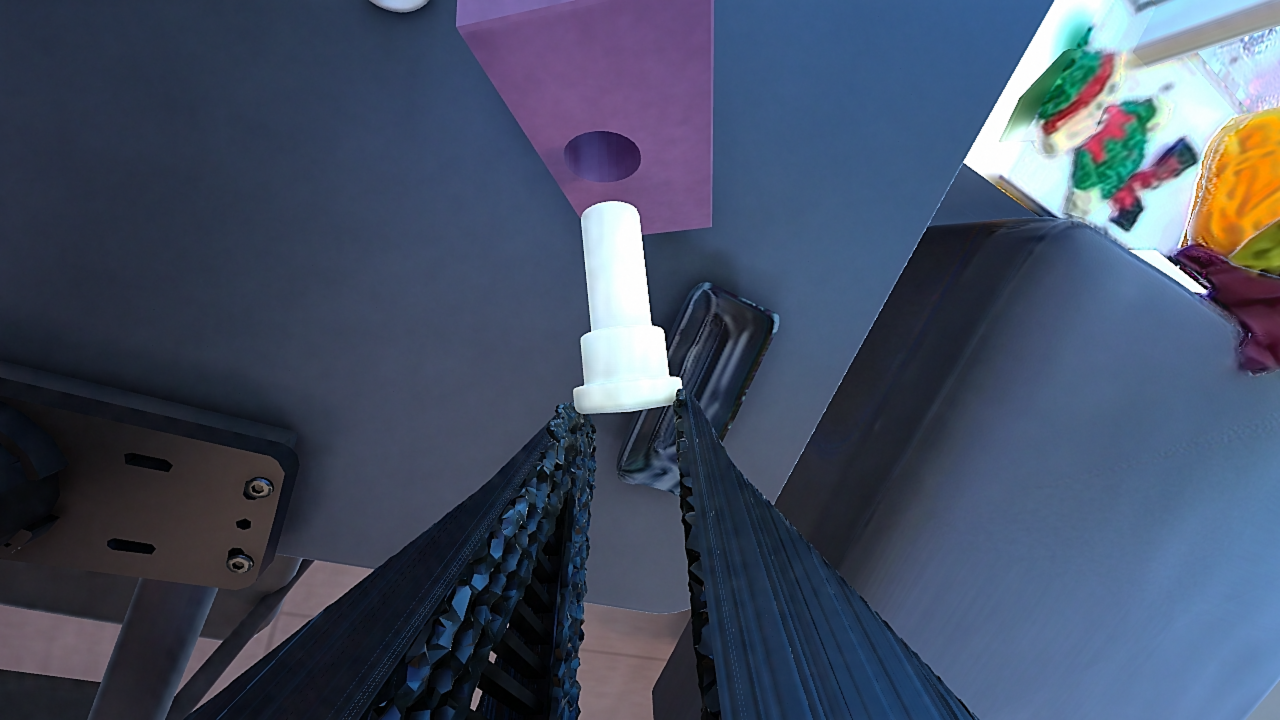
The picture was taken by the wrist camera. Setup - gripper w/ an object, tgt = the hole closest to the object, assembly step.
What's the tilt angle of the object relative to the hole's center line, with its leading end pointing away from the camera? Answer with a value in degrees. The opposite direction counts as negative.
-2
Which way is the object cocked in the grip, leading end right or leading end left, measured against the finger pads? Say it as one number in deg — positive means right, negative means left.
-1
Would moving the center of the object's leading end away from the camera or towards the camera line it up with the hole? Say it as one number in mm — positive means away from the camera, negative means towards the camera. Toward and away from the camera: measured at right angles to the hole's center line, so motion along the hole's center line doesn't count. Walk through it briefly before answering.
Leading end at [609, 214], hole at [602, 159]
Gap along the axis ≈ 17.5 mm
Pushed straight in, it lands at [608, 154]
Its miss has a component of 5.3 px towards the camera
Scale that way ≈ 2.48 px/mm
Offset = 5.3 / 2.48 = 2.1 mm
=> 2.1
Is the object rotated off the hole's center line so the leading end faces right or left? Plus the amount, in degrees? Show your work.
Leading end at [609, 214]
50 mm back along its center line: [629, 406]
If it were straight, that would be at [613, 407]
The difference has a component of 16.3 px right
At about 4.1 px/mm, that's 16.3 / 4.1 = 4.0 mm
Its back end leans asin(4.0 / 50) = 5° that way, so its leading end points left
=> 5° left
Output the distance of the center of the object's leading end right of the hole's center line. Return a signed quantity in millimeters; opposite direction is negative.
1.7
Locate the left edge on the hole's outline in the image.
[563, 158]
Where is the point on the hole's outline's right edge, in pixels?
[641, 160]
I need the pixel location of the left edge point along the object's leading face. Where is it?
[580, 216]
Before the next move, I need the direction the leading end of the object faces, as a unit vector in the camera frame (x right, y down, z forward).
[-0.11, -0.99, 0.12]
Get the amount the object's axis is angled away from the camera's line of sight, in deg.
62
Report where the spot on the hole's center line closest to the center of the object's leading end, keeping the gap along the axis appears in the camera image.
[603, 218]
